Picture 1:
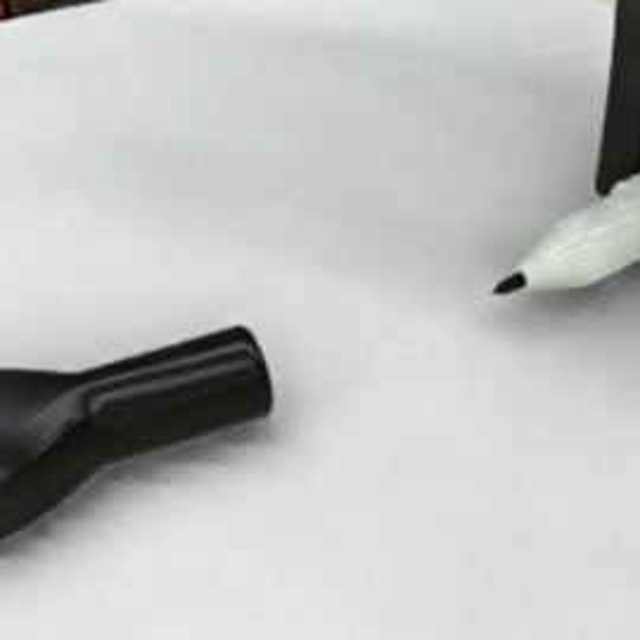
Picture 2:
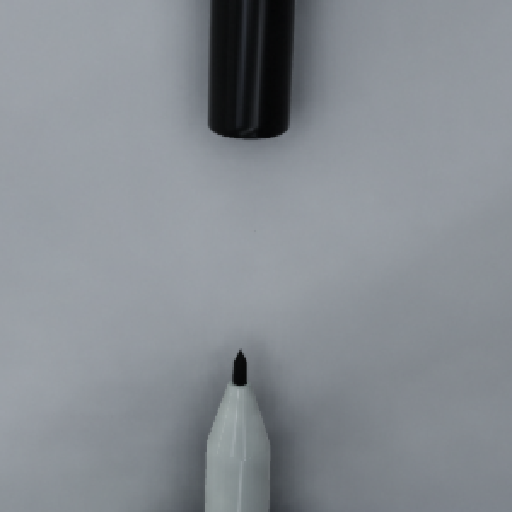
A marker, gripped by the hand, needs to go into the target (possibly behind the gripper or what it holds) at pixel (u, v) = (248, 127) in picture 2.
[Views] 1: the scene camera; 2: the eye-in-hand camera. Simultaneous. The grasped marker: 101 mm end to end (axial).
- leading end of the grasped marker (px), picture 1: (490, 294)
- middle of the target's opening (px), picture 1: (255, 370)
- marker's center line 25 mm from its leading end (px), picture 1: (631, 223)
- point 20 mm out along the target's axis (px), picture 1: (417, 317)
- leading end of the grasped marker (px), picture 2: (240, 347)
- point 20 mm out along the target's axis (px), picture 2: (243, 276)
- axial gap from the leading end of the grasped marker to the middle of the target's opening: 30.4 mm
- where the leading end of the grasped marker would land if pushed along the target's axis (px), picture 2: (247, 127)
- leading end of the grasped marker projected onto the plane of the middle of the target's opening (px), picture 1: (256, 371)

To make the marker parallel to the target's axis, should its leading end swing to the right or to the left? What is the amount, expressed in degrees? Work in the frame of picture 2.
0 deg

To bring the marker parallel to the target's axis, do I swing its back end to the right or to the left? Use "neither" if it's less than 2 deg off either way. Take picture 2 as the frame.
neither

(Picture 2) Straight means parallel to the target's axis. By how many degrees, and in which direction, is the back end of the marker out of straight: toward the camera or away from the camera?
7°, toward the camera
